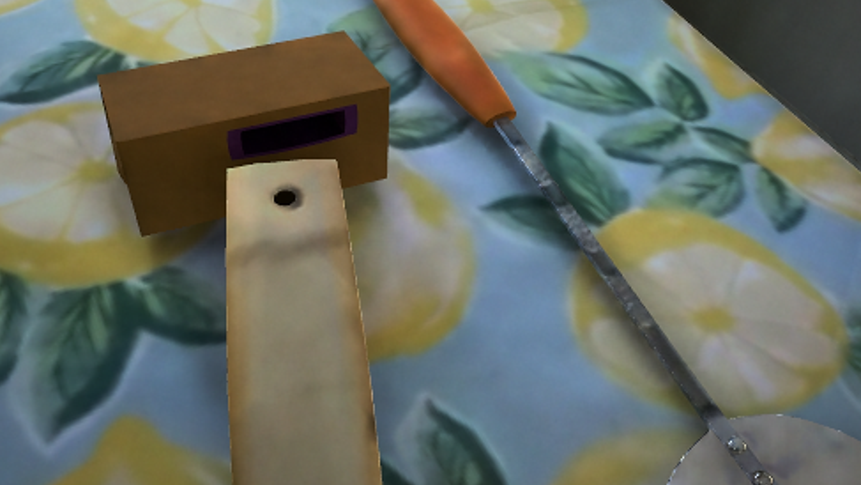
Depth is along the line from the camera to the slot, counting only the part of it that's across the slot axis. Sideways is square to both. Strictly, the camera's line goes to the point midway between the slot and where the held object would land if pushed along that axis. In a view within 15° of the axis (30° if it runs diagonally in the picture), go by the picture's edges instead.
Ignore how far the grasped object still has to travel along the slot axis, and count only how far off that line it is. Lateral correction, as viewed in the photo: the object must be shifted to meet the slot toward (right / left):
Right

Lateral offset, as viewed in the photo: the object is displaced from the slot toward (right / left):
Left

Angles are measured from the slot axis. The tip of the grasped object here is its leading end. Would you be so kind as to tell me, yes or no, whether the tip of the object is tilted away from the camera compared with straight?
No

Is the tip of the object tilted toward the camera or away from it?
toward

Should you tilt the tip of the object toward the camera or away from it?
away

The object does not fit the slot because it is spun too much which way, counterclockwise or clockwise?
counterclockwise

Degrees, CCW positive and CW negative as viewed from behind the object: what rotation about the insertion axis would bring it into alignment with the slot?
-2°

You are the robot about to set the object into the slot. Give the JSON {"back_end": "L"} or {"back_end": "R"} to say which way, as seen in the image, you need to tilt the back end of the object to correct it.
{"back_end": "R"}

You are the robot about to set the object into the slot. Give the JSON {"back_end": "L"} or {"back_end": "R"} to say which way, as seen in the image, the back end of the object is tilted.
{"back_end": "L"}
